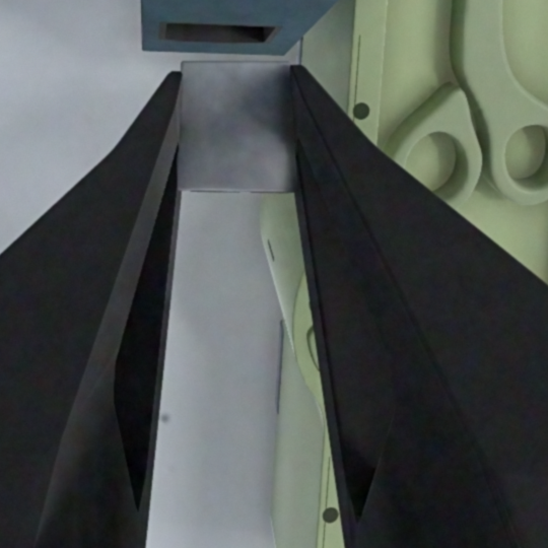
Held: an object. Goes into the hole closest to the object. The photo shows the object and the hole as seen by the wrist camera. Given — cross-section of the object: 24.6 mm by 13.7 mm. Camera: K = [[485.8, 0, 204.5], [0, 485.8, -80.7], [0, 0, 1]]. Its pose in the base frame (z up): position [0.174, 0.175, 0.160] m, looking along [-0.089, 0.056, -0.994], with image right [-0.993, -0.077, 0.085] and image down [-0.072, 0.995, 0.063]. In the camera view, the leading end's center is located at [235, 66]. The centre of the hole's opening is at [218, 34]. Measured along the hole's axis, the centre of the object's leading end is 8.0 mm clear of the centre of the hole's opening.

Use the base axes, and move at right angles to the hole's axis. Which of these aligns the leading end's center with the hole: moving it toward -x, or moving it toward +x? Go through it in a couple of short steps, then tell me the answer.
Move to the right ≈ -4.0 mm, along [-0.99, -0.10, 0.12]
Move further from the camera ≈ 0.6 mm, along [-0.16, 0.54, -0.83]
x: -4.0 × -0.99 + 0.6 × -0.16 = 3.9 mm
Final answer: +x

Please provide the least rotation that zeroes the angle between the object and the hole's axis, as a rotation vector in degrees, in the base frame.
[0, 0, 0]

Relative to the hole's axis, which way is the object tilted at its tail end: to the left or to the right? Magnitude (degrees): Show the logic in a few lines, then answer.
Leading end at [235, 66]
20 mm back along its center line: [236, 162]
If it were straight, that would be at [237, 162]
The difference has a component of 0.8 px to the left
At about 4.7 px/mm, that's 0.8 / 4.7 = 0.2 mm
Its tail end leans asin(0.2 / 20) = 1° that way, so its leading end points to the right
Final answer: 1° left

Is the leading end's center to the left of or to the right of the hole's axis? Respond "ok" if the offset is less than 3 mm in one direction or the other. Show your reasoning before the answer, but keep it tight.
Leading end at [235, 66], hole at [218, 34]
Gap along the axis ≈ 8.0 mm
Pushed straight in, it lands at [234, 33]
Its miss has a component of 16.5 px to the right
Scale that way ≈ 4.13 px/mm
Offset = 16.5 / 4.13 = 4.0 mm
Final answer: right

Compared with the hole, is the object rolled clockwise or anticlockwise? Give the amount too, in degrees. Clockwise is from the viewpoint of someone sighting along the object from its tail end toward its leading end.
9° anticlockwise

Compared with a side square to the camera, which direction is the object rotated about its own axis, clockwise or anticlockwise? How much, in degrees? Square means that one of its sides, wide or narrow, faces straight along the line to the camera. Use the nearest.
1° clockwise

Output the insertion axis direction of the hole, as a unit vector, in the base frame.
[0.01, -0.84, -0.55]
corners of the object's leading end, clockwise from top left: [180, 59], [291, 60], [285, 73], [185, 72]
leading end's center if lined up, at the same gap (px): [218, 67]
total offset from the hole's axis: 4.0 mm
